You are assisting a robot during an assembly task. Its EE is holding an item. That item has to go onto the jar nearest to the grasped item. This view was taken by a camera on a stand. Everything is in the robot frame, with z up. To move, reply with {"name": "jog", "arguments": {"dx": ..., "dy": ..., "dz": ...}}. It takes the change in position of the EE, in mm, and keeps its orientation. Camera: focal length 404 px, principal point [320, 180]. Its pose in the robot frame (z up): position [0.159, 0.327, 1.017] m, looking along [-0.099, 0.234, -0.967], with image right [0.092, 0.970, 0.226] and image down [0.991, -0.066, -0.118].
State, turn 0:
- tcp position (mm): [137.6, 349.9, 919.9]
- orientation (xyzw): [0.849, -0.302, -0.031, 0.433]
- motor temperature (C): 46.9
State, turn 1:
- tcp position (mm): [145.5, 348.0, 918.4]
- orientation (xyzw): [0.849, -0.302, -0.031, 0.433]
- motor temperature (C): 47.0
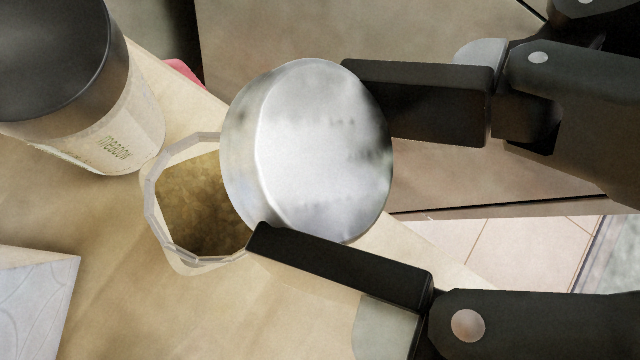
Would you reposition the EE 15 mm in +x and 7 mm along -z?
{"name": "jog", "arguments": {"dx": 15.0, "dy": 0.0, "dz": -7.0}}
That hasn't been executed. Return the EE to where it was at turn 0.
{"name": "jog", "arguments": {"dx": -7.9, "dy": 1.9, "dz": 1.5}}
